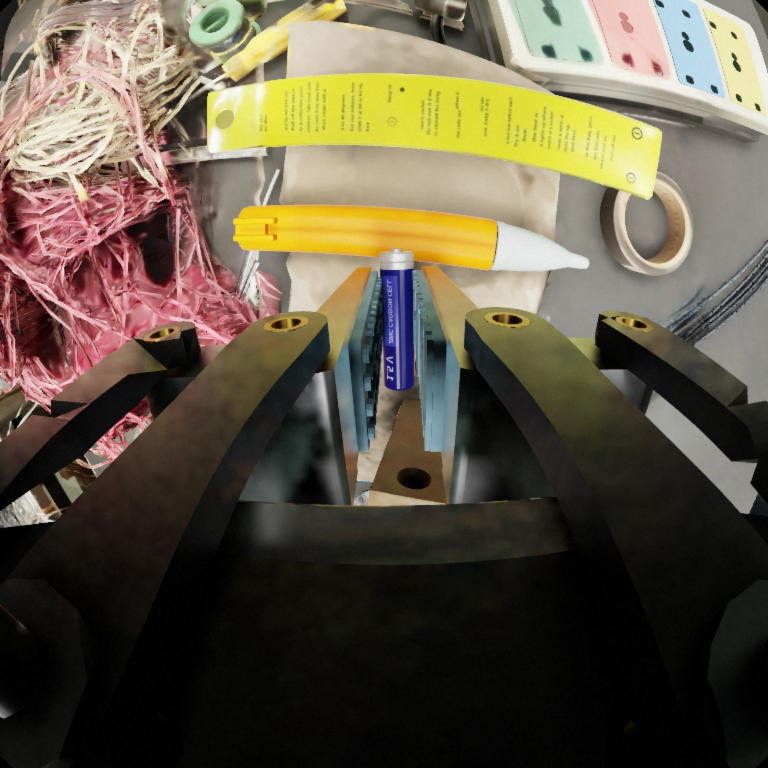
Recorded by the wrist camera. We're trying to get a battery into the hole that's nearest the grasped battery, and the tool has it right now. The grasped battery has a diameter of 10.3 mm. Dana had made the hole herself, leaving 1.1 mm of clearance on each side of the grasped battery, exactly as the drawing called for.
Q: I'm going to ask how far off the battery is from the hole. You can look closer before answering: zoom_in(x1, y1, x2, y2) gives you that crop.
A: zoom_in(230, 270, 510, 550)
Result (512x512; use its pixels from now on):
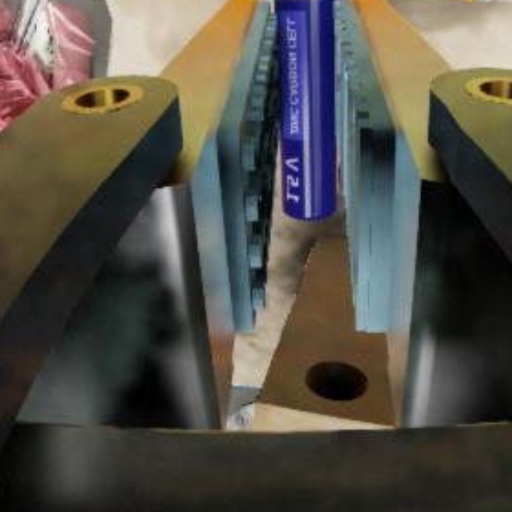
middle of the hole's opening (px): (336, 380)
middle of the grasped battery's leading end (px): (310, 210)
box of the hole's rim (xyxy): [304, 361, 368, 401]
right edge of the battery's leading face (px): (338, 210)
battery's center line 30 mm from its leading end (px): (306, 46)
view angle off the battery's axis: 66 degrees
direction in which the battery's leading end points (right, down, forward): [0.04, 0.92, 0.40]

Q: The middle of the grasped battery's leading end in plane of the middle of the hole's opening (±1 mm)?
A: no
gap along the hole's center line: 32.2 mm
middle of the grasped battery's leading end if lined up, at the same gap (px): (360, 232)

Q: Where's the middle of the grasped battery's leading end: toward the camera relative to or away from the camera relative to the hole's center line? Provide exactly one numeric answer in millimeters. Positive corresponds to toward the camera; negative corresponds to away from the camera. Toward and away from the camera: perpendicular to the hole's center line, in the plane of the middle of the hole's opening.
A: -7.0

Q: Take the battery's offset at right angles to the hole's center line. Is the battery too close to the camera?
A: No.

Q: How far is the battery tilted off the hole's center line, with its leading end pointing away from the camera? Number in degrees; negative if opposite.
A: 1
